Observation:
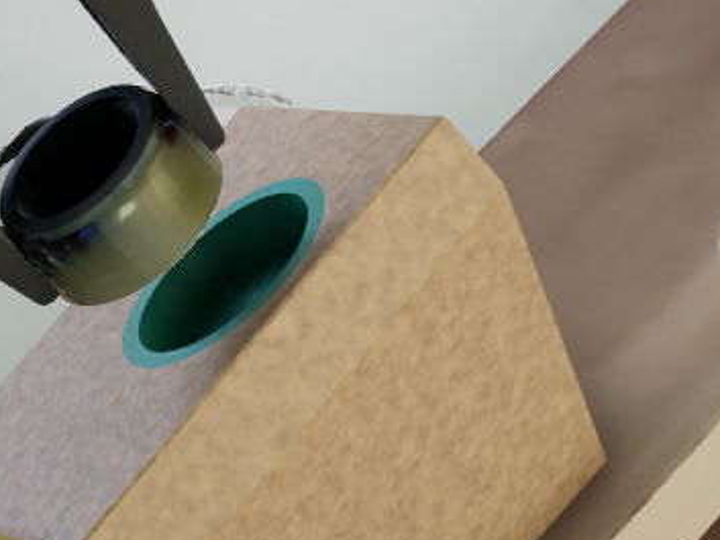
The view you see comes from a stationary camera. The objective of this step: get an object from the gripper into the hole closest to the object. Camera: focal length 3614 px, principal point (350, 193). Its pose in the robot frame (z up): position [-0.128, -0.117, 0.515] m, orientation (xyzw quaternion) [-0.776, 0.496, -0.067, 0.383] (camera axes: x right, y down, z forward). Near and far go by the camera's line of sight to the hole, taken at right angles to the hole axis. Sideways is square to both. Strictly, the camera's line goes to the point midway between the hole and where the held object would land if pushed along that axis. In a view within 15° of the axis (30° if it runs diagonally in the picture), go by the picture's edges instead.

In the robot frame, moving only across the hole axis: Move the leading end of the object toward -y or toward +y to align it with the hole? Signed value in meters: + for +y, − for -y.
0.004
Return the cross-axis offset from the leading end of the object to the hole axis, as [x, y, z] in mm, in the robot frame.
[8.2, 4.1, -2.0]
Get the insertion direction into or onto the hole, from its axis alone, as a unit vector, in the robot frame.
[0.00, -0.44, -0.90]
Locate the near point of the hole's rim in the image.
(252, 302)
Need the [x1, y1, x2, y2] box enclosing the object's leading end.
[54, 144, 226, 309]
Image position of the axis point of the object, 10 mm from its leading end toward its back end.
(103, 187)
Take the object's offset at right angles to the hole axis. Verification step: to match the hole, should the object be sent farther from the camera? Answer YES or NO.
YES
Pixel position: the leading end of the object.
(139, 225)
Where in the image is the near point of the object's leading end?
(177, 266)
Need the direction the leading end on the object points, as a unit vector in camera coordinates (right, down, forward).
[0.56, 0.63, 0.54]
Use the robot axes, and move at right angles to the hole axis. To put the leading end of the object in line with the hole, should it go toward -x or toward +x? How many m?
+x, 0.008 m
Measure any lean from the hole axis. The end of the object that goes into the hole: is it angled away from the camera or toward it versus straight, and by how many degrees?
Away from the camera, 9°
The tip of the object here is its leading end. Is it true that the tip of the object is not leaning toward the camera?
Yes
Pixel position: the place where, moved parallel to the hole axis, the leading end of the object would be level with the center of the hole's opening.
(213, 304)
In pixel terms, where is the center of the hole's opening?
(222, 271)
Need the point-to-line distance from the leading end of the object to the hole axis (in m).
0.009 m
